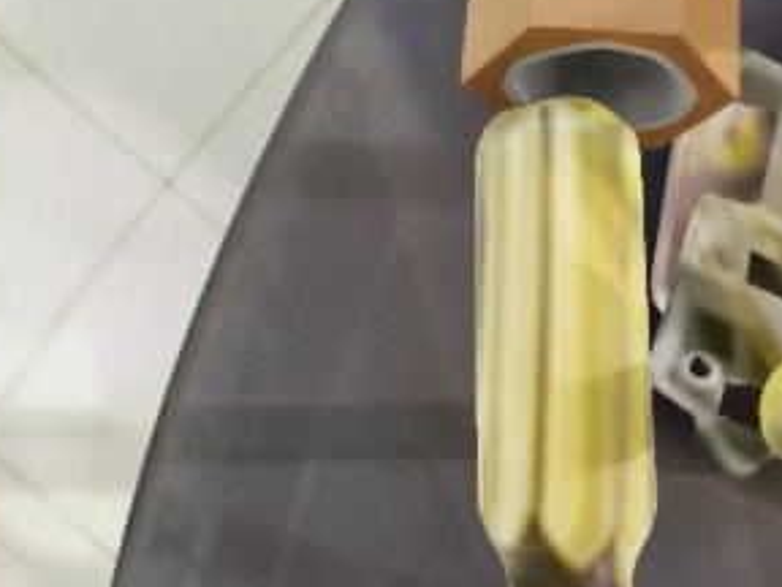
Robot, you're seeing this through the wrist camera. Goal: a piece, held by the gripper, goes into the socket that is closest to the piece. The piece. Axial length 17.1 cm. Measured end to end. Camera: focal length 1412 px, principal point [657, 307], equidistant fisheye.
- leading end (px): [557, 112]
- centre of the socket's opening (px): [599, 91]
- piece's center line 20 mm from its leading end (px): [561, 278]
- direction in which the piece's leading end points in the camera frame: [-0.05, -0.95, 0.32]
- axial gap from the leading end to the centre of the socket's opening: 3.0 mm
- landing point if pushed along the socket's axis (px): [558, 89]
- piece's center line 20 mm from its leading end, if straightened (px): [546, 277]

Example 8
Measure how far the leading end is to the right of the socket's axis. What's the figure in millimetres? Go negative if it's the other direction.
-4.7

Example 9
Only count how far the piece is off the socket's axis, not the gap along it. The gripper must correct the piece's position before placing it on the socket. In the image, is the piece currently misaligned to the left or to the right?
To the left

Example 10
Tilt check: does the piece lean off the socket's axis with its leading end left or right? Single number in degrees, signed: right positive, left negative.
-4
